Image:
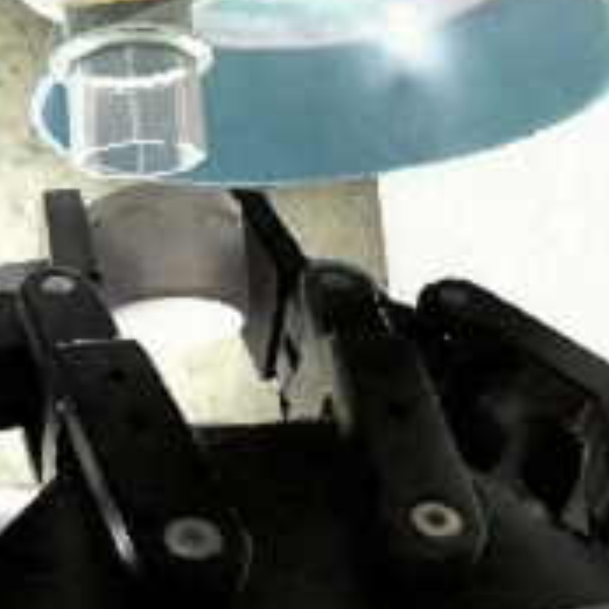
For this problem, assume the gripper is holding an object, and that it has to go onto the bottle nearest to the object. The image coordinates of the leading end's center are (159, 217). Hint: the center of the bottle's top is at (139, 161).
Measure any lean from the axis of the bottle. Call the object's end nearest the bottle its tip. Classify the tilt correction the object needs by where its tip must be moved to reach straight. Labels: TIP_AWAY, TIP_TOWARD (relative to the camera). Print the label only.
TIP_TOWARD
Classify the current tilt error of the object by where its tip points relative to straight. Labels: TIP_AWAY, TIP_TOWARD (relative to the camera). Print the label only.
TIP_AWAY
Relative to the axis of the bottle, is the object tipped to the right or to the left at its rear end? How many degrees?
1° right
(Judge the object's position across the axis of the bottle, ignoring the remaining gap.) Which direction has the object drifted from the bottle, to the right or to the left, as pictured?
It has drifted to the right.
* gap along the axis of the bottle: 11.5 mm
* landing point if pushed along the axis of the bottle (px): (155, 160)
